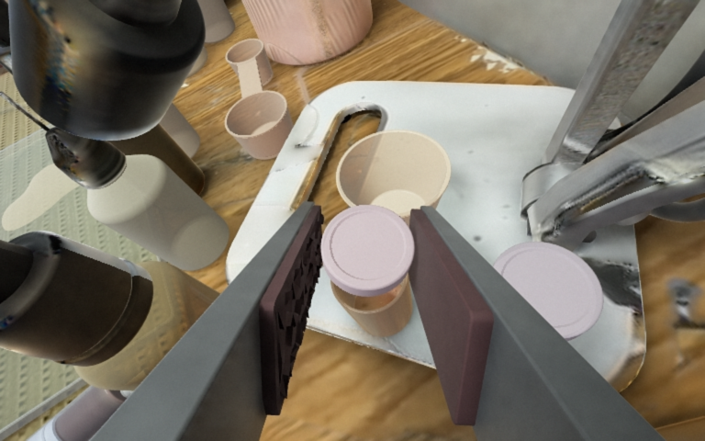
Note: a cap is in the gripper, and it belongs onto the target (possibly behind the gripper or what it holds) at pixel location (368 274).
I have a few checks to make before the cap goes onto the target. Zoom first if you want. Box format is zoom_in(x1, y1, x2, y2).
zoom_in(270, 180, 440, 350)
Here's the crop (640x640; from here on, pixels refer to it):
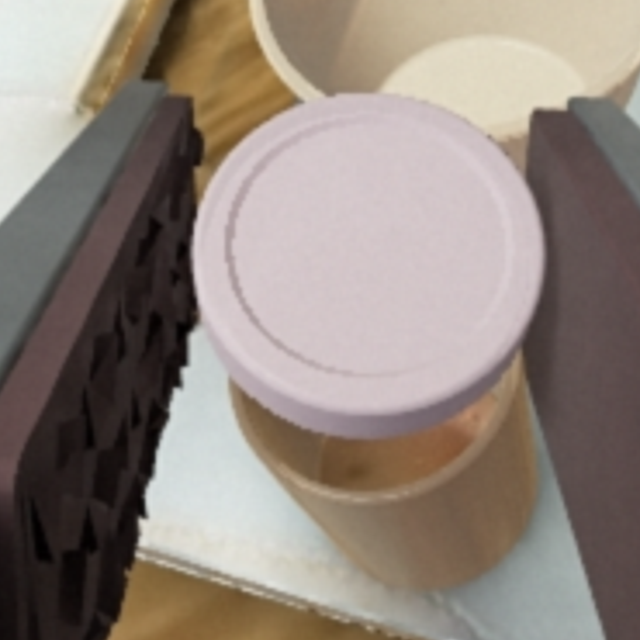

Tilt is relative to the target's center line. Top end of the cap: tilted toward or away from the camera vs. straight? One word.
toward

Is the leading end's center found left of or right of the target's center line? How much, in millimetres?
1.8 mm right

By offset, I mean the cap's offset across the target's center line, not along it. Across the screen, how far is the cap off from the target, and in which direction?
1.8 mm to the right

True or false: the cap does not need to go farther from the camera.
True

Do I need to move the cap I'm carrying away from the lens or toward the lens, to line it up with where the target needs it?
I need to move it toward the lens.

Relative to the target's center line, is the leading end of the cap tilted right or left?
left
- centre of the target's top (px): (370, 354)
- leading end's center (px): (365, 273)
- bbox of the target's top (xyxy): [225, 221, 519, 503]
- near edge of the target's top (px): (425, 494)
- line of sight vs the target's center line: 23°
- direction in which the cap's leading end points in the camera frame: [0.00, 0.48, 0.88]
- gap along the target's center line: 5.1 mm
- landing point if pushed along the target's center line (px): (376, 302)
